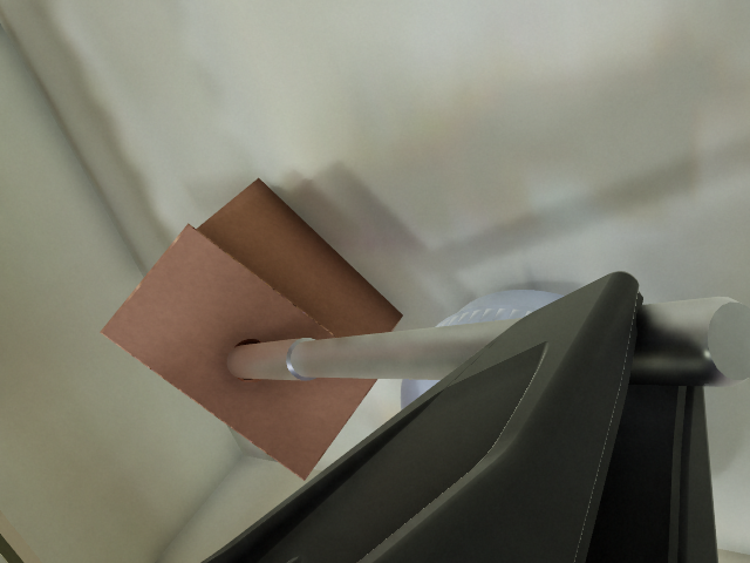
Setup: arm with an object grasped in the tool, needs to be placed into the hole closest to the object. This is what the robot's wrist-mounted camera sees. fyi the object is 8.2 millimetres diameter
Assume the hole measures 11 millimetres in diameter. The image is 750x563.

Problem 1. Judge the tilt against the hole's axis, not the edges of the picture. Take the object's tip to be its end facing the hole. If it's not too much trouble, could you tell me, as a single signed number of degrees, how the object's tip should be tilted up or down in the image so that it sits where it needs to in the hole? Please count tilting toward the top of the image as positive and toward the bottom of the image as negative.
+3.1°
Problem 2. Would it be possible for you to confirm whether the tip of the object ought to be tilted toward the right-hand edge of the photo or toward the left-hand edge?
It ought to be tilted toward the right-hand edge.
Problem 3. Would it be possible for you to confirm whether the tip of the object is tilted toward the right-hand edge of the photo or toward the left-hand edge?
It is tilted toward the left-hand edge.
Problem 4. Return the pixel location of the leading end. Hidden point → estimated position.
x=243, y=361
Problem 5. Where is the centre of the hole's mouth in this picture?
x=251, y=360
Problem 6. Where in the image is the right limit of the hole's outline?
x=273, y=360
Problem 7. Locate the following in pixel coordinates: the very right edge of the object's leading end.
x=259, y=361
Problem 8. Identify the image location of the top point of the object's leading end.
x=243, y=345
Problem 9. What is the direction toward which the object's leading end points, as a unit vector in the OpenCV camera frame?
[-0.40, 0.10, 0.91]
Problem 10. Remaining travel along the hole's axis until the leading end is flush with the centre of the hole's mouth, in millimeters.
Unclear when looking along the axis: about 0 to 12 mm. A side view would help.
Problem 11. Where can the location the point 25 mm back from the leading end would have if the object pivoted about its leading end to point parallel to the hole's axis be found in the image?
x=249, y=367
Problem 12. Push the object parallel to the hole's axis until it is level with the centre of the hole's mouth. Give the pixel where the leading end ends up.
x=242, y=361
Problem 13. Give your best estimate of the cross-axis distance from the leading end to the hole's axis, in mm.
2
